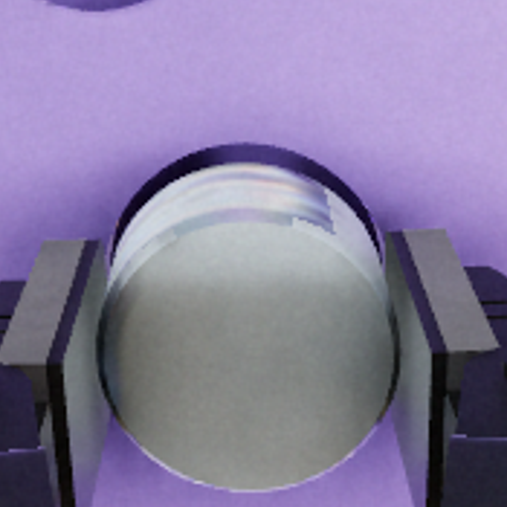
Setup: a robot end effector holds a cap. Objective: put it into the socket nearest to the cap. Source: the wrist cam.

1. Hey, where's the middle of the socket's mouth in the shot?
(247, 291)
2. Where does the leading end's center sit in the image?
(247, 298)
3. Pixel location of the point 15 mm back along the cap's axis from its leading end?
(249, 350)
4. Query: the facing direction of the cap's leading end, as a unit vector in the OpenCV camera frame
[0.00, -0.27, 0.96]
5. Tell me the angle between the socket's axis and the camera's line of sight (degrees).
12°
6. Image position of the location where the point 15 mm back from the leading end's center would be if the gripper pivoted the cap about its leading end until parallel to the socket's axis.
(248, 326)
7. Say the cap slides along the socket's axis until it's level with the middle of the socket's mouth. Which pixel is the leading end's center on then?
(246, 291)
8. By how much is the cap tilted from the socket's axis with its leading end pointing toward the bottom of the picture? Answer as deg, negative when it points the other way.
-11
